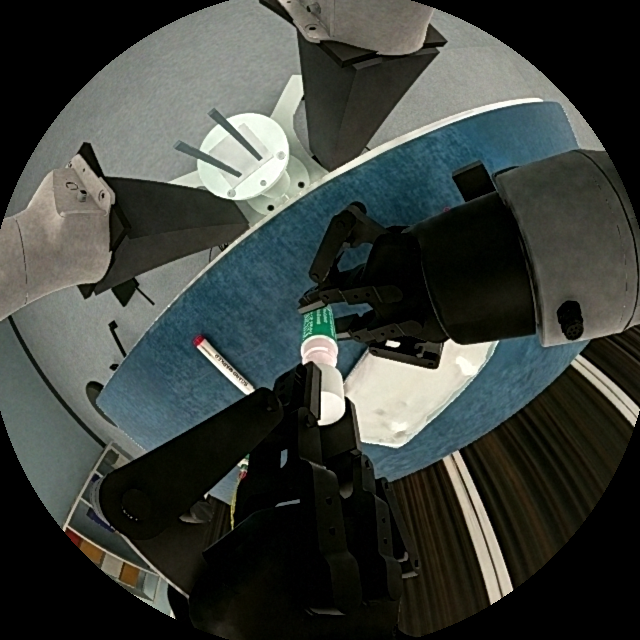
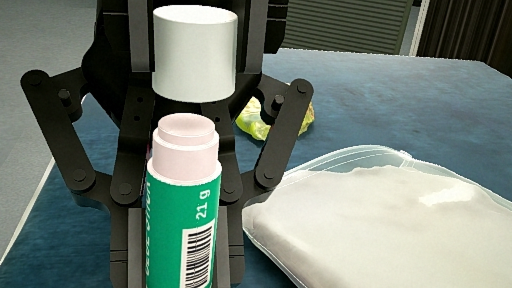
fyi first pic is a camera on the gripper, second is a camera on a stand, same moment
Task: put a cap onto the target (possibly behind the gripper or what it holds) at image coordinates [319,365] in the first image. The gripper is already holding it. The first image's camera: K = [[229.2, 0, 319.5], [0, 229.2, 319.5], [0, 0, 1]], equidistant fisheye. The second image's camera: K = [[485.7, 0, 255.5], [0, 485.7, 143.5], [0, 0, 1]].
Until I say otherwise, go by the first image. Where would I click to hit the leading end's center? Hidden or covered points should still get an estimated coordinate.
(320, 381)
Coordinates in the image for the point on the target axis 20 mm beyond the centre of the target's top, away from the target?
(320, 385)
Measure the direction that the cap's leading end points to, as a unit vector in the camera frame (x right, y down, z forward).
[0.00, -0.40, 0.92]
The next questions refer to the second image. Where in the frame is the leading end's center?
(193, 87)
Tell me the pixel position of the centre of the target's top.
(186, 123)
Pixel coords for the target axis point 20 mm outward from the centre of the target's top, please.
(189, 66)
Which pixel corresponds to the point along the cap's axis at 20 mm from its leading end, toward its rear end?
(195, 25)
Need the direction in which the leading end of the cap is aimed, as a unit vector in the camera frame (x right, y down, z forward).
[-0.08, 0.90, 0.44]
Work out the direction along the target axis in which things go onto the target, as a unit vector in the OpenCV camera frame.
[-0.10, 0.89, 0.44]
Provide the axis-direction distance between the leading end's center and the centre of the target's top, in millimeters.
13 mm
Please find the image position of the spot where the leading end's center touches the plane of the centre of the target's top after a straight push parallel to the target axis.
(192, 125)
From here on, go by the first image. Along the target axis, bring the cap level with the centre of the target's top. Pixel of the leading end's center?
(319, 367)
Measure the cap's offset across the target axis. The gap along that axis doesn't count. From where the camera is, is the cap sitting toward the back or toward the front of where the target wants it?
back
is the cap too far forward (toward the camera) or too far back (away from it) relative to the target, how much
too far back, 2 mm
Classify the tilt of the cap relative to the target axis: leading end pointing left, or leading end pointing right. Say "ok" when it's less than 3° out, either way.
ok
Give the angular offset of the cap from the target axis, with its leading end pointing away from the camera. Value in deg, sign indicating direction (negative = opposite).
+1
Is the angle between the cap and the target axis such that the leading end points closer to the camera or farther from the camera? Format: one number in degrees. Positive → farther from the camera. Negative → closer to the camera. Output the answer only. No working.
+1
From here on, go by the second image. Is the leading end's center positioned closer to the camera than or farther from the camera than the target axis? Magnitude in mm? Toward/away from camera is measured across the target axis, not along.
closer, 1 mm
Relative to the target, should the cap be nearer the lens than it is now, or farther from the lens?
Farther
